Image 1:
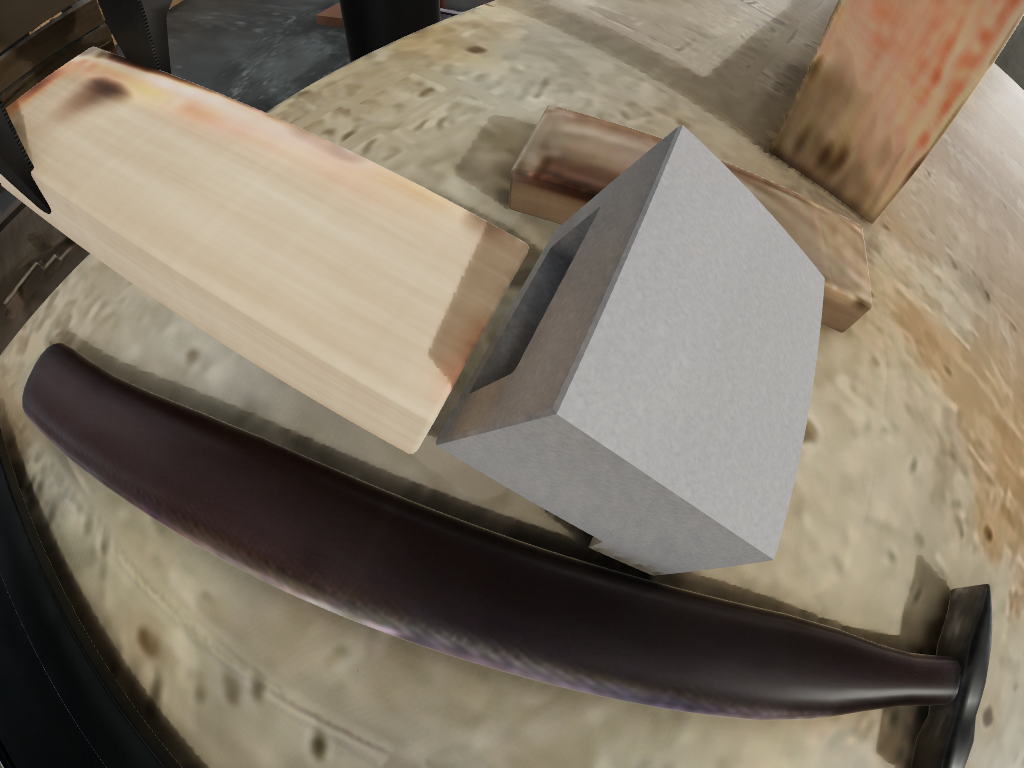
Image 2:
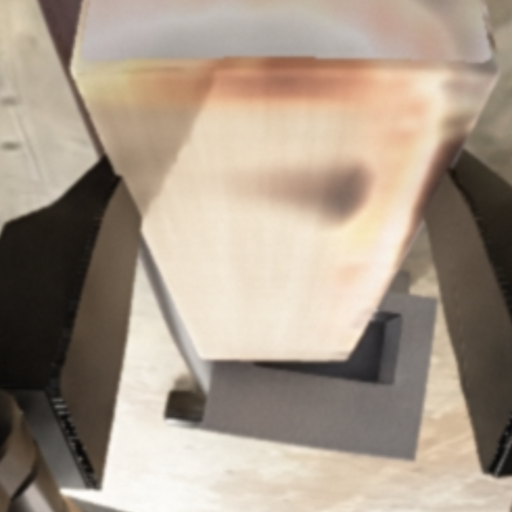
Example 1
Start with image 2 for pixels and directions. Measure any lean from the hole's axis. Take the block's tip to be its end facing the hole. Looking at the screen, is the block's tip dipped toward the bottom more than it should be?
Yes
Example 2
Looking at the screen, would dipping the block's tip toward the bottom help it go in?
No
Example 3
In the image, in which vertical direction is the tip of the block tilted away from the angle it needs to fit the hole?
Down
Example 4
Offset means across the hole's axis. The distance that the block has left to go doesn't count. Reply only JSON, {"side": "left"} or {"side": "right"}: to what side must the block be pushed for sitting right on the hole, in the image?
{"side": "right"}
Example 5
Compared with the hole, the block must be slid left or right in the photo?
Right
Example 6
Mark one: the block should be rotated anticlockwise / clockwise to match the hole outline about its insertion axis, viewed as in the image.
clockwise
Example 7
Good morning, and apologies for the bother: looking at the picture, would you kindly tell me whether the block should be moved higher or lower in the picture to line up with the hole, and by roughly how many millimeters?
Lower, by 5 mm
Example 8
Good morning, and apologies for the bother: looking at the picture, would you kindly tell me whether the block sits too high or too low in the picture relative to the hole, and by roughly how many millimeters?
Too high, by 5 mm
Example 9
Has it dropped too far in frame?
No
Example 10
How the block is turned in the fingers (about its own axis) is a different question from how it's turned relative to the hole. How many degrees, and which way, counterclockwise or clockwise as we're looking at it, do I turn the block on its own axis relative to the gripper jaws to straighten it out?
2 degrees counterclockwise
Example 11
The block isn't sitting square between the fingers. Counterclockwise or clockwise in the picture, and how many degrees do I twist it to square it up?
Counterclockwise, 2°
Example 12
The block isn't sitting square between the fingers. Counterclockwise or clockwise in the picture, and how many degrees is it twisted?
Clockwise, 2°
